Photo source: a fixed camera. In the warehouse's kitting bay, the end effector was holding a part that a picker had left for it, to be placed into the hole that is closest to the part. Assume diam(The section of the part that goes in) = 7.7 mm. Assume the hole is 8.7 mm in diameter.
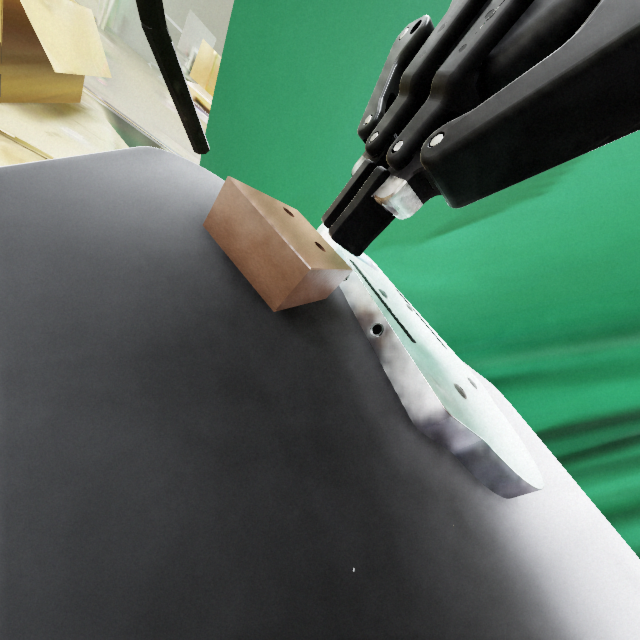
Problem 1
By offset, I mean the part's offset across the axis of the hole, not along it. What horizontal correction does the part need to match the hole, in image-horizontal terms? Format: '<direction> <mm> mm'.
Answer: left 8.6 mm
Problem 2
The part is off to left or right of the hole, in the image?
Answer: Right
